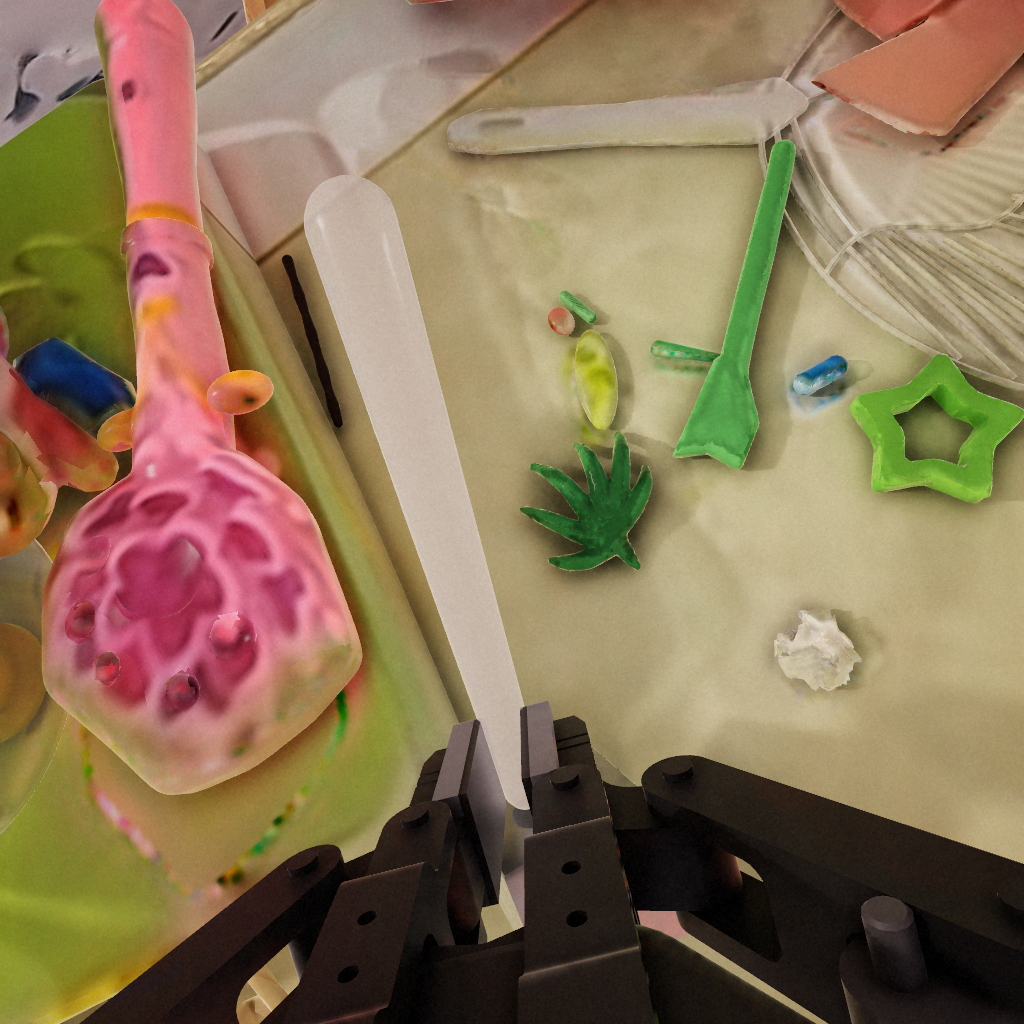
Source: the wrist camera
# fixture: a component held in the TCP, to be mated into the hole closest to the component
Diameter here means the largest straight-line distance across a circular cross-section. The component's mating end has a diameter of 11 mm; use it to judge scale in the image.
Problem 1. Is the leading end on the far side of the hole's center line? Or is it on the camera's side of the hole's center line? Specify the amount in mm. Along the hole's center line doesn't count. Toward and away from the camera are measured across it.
Camera's side, 0.5 mm
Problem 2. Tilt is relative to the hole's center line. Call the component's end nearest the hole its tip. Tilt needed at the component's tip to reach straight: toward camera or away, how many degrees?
Away, 2°
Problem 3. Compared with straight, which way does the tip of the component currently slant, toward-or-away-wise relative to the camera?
Toward the camera
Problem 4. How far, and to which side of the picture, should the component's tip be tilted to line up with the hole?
4° to the right
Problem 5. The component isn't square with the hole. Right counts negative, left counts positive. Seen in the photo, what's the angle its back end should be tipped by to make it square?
4°
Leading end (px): [529, 804]
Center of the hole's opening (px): [539, 807]
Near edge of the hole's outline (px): [545, 824]
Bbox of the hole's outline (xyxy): [512, 788, 566, 828]
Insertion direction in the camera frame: [0.33, 0.92, 0.20]
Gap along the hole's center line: 2.0 mm
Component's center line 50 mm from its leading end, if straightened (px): [457, 616]
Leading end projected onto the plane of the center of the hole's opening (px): [532, 811]
